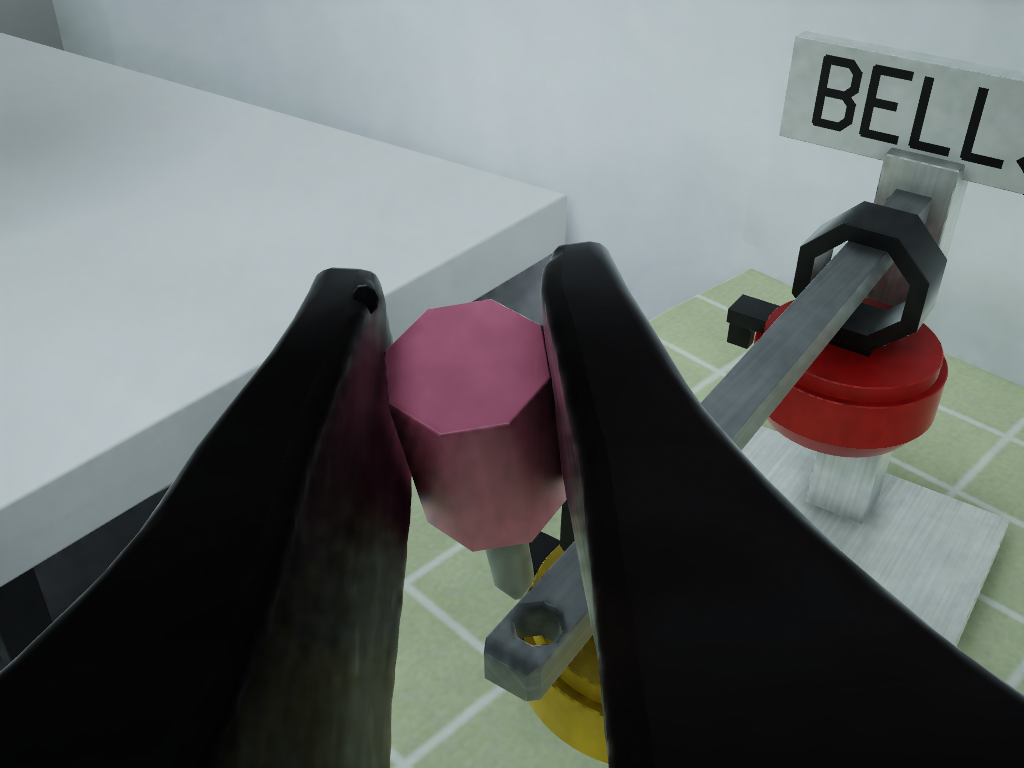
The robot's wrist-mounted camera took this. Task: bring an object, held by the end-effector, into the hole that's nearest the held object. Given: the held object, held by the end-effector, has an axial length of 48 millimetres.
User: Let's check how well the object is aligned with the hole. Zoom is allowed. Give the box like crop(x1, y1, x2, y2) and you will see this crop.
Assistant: crop(350, 370, 740, 760)
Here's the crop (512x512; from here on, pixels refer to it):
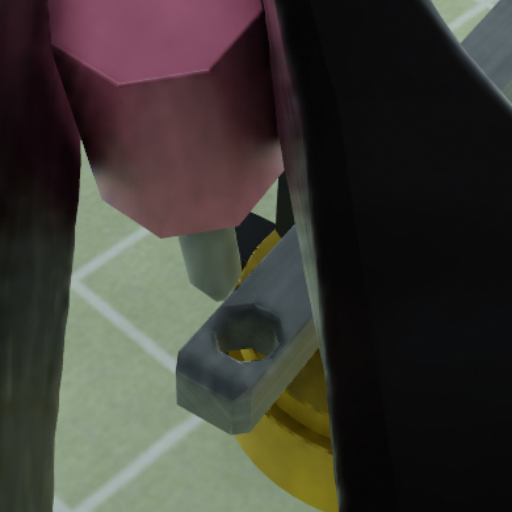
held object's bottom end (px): (220,292)
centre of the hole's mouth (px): (246,332)
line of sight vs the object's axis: 26°
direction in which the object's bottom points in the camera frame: [0.10, 0.60, 0.80]
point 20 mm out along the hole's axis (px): (251,189)
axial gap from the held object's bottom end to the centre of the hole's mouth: 10.4 mm
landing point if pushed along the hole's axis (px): (218,363)

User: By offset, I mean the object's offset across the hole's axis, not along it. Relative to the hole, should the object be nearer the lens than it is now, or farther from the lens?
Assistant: Farther

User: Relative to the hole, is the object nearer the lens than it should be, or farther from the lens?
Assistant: Nearer

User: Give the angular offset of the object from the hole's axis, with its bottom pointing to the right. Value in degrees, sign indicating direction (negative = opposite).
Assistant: 6

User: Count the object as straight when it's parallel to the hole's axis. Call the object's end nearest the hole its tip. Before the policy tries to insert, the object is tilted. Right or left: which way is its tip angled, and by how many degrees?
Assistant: Right, 6 degrees

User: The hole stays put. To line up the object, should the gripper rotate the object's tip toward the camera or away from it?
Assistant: Rotate the tip 18° toward the camera.

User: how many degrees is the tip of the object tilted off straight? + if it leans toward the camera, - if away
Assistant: -18°

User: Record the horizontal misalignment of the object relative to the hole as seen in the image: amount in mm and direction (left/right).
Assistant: 2.8 mm left

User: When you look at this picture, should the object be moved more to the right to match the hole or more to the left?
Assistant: right
